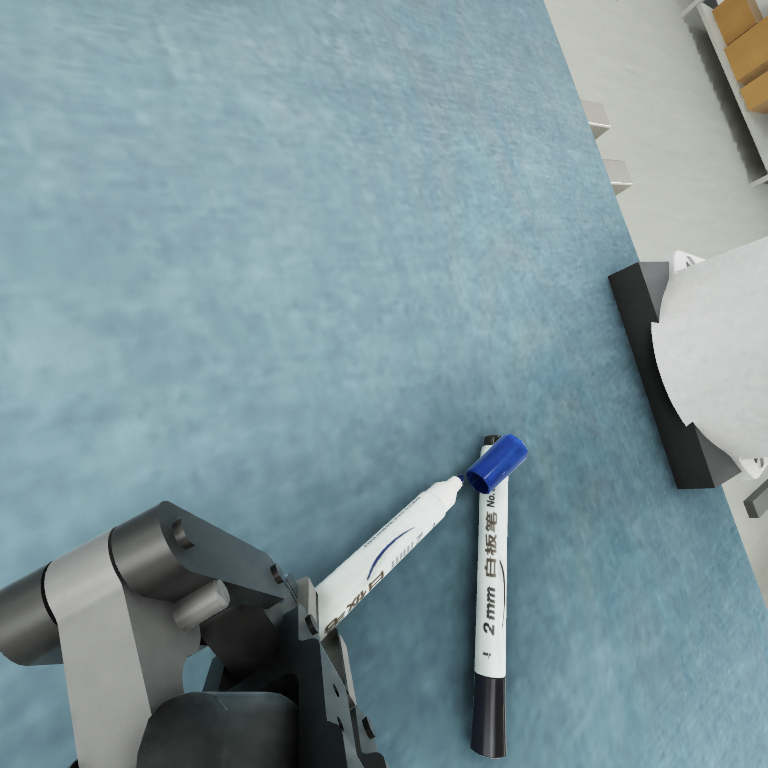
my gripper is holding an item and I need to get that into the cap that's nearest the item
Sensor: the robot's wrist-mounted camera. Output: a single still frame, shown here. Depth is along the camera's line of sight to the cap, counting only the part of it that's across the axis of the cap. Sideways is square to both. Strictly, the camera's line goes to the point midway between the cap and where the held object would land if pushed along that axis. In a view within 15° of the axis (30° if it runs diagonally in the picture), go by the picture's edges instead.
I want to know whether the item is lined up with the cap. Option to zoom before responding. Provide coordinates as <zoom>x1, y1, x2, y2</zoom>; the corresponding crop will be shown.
<zoom>410, 430, 510, 530</zoom>
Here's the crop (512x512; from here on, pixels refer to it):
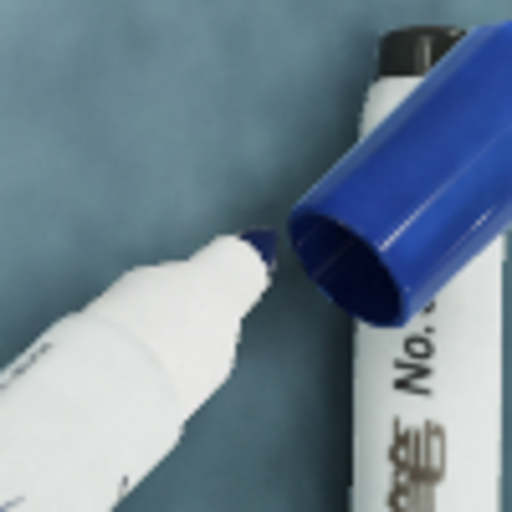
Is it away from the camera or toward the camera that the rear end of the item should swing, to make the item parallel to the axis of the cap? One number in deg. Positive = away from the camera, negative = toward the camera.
+16
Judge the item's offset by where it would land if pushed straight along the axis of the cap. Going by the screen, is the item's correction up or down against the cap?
The correction is down on the screen.
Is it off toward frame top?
Yes
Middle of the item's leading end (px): (272, 234)
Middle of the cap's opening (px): (345, 268)
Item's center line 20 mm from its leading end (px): (154, 346)
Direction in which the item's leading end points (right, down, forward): [0.65, -0.38, 0.66]
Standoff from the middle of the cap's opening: 2.4 mm
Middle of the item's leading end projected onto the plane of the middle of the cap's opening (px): (288, 219)
